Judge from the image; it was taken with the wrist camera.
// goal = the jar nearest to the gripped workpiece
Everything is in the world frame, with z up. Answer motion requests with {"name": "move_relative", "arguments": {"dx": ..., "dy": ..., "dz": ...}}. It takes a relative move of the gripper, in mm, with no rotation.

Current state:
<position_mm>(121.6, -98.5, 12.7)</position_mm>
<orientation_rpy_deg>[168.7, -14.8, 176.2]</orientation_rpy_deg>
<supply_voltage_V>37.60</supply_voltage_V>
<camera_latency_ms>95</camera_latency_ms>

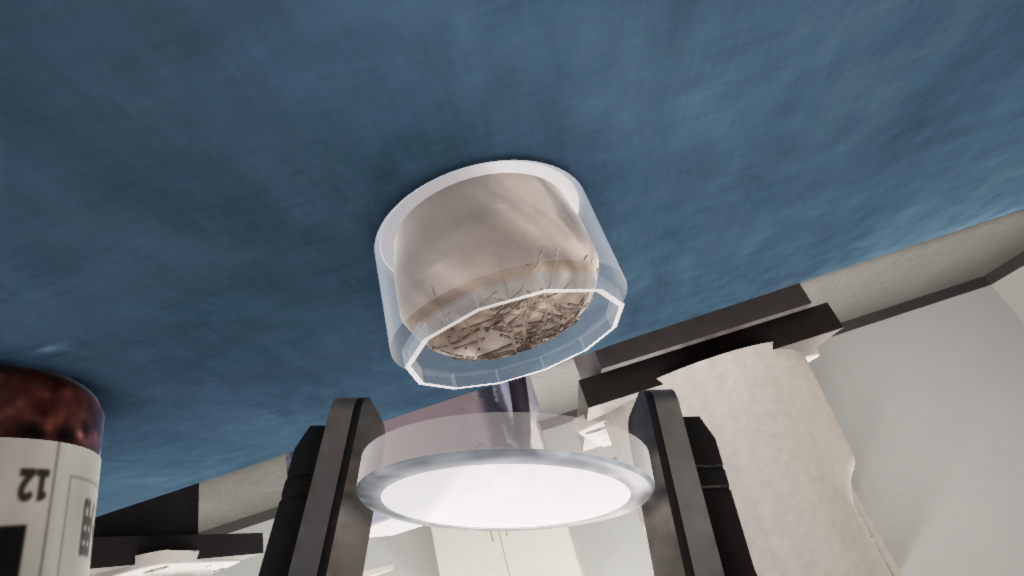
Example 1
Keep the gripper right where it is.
{"name": "move_relative", "arguments": {"dx": 0.0, "dy": 0.0, "dz": 0.0}}
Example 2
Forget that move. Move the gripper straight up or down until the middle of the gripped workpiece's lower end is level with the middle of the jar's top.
{"name": "move_relative", "arguments": {"dx": 0.0, "dy": 0.0, "dz": -26.6}}
